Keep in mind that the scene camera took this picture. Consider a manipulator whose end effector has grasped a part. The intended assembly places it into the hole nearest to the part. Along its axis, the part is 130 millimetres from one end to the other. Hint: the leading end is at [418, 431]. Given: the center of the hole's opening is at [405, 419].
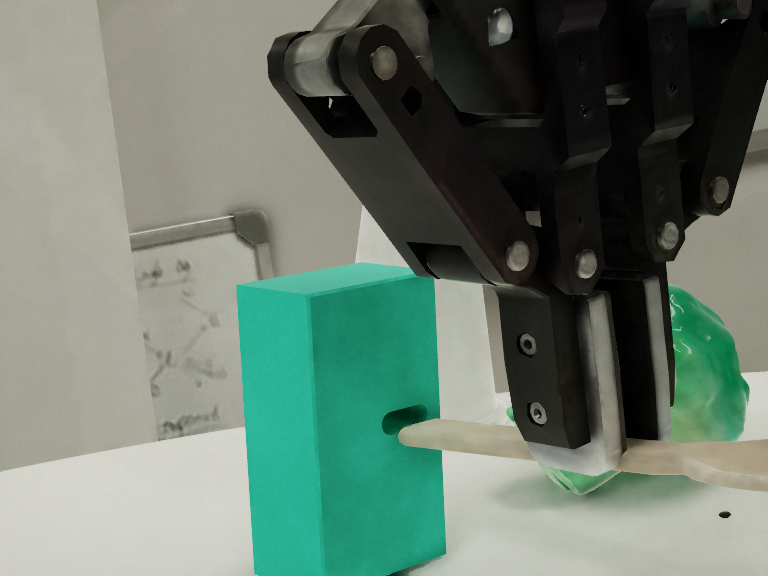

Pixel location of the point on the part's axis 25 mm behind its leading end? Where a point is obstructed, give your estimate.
[493, 438]
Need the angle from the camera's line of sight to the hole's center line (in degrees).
45
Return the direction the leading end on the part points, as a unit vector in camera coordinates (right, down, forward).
[-0.65, 0.00, 0.76]
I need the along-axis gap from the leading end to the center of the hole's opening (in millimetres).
2.1
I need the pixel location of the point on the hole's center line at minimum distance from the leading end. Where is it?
[411, 420]
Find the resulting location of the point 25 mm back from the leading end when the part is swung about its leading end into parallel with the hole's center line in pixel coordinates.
[497, 448]
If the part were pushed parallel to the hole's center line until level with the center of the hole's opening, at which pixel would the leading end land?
[412, 430]
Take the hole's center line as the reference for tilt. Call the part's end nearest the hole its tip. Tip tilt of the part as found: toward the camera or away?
As found, the tip is tilted 4° away from the camera.
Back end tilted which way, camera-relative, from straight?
Toward the camera.
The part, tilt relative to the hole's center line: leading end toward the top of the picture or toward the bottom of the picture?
Down
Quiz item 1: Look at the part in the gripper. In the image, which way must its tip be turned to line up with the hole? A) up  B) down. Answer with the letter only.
A
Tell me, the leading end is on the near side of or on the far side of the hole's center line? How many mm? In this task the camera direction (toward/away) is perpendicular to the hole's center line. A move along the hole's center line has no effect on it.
3.2 mm to the far side
